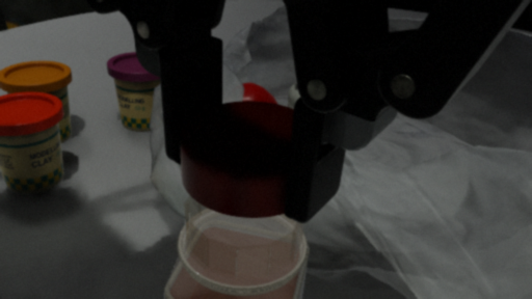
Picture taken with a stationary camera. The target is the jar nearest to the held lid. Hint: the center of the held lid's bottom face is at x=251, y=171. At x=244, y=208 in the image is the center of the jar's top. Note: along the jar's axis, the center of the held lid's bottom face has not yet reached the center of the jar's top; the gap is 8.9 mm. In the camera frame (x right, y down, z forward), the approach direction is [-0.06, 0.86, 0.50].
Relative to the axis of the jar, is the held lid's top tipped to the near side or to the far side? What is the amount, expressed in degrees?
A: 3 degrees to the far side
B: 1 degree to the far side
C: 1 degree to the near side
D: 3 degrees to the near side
D

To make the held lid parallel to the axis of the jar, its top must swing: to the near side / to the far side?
Far side

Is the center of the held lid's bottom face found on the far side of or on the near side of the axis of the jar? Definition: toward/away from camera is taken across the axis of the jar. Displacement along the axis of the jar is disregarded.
Far side

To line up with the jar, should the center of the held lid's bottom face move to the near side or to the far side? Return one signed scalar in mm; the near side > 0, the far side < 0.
+7.6

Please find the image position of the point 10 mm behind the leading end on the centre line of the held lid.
x=252, y=145

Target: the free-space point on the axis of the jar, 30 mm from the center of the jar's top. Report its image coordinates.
x=248, y=123

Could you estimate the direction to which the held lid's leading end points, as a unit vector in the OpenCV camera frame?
[-0.05, 0.84, 0.55]

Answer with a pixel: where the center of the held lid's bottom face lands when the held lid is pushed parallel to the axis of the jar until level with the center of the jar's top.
x=250, y=194

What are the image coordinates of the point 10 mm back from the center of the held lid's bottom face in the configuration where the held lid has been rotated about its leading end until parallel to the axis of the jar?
x=253, y=144
